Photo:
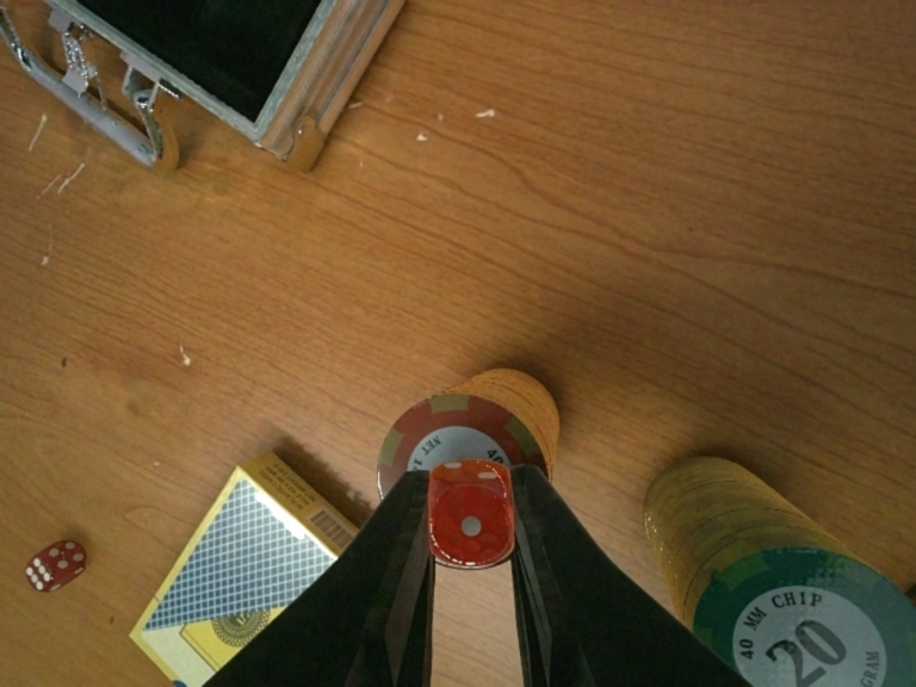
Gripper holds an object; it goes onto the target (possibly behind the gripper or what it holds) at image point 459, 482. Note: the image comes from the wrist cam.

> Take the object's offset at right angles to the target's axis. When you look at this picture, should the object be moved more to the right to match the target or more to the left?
left

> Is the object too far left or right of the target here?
right

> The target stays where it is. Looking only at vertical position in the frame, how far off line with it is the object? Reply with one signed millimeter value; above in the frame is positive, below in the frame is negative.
-2 mm

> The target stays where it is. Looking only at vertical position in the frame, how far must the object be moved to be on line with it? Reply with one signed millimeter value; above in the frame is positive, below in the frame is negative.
+2 mm

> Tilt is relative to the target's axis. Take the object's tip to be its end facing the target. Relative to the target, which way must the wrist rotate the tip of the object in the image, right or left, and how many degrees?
Right, 13 degrees

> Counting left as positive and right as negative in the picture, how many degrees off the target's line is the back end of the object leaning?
-13°

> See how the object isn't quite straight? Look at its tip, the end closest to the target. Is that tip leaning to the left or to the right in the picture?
Left
